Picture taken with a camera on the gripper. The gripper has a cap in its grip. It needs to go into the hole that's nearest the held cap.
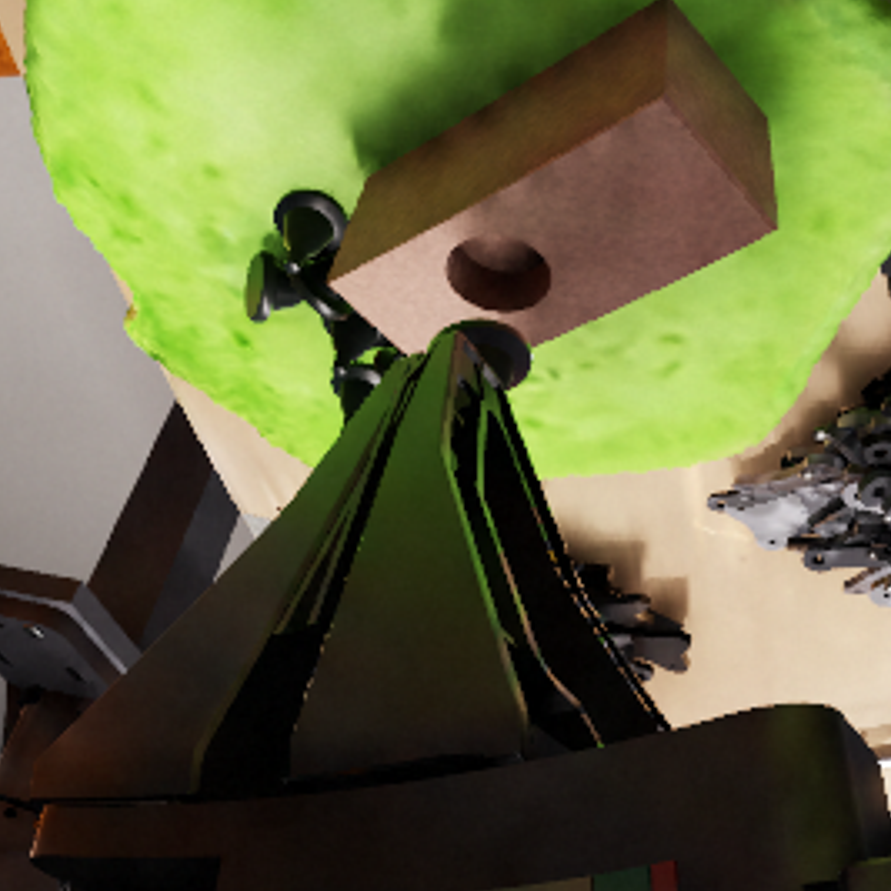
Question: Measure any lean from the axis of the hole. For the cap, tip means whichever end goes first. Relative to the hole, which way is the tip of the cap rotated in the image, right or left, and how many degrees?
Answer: Left, 9 degrees
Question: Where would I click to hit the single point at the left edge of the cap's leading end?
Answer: (426, 345)
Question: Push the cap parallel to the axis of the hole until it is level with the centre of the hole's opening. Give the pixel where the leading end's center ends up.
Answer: (499, 259)
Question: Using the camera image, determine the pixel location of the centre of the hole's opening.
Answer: (497, 275)
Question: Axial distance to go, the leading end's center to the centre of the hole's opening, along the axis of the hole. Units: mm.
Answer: 20.7 mm
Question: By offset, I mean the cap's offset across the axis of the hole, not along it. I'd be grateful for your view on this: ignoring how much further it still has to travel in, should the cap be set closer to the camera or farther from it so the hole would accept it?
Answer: farther
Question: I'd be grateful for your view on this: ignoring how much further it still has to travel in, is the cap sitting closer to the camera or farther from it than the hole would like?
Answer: closer
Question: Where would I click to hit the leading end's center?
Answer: (479, 350)
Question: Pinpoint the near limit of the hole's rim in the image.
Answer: (506, 236)
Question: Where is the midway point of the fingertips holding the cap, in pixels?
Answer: (459, 382)
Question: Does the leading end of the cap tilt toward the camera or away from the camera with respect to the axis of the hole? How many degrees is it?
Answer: away, 2 degrees
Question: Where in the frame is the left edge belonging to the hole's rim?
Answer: (445, 264)
